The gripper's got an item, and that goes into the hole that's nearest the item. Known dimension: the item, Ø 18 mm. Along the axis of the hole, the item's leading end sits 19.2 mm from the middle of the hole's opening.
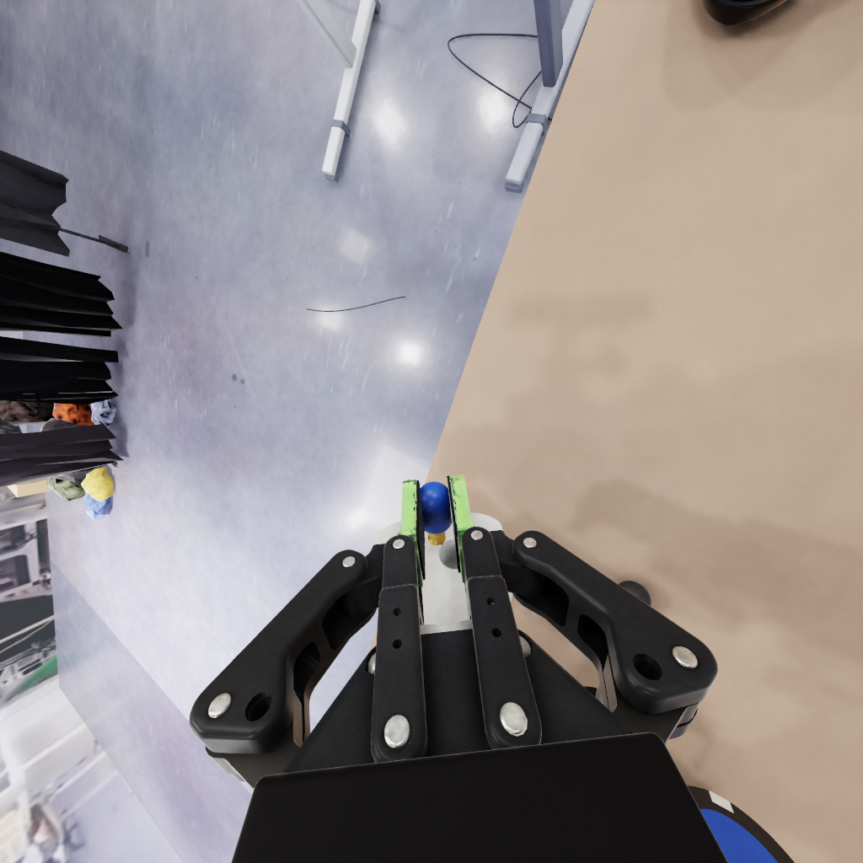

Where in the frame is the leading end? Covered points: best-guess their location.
[436, 539]
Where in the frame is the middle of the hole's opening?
[454, 553]
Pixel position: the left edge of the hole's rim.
[438, 553]
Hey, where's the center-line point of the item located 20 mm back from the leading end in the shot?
[435, 517]
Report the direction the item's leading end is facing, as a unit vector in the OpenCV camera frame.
[0.05, 0.79, 0.61]
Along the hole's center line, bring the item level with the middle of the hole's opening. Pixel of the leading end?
[438, 557]
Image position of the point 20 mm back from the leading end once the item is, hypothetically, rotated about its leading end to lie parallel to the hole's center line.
[435, 517]
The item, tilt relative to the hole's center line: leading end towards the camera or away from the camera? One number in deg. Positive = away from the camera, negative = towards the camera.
0
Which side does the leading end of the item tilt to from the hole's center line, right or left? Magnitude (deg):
0°
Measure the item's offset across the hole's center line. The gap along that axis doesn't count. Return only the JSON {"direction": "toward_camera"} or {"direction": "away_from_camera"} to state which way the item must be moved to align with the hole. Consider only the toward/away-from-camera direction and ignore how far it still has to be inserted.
{"direction": "away_from_camera"}
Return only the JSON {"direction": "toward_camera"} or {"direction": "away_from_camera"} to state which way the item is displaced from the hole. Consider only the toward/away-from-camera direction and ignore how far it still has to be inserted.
{"direction": "toward_camera"}
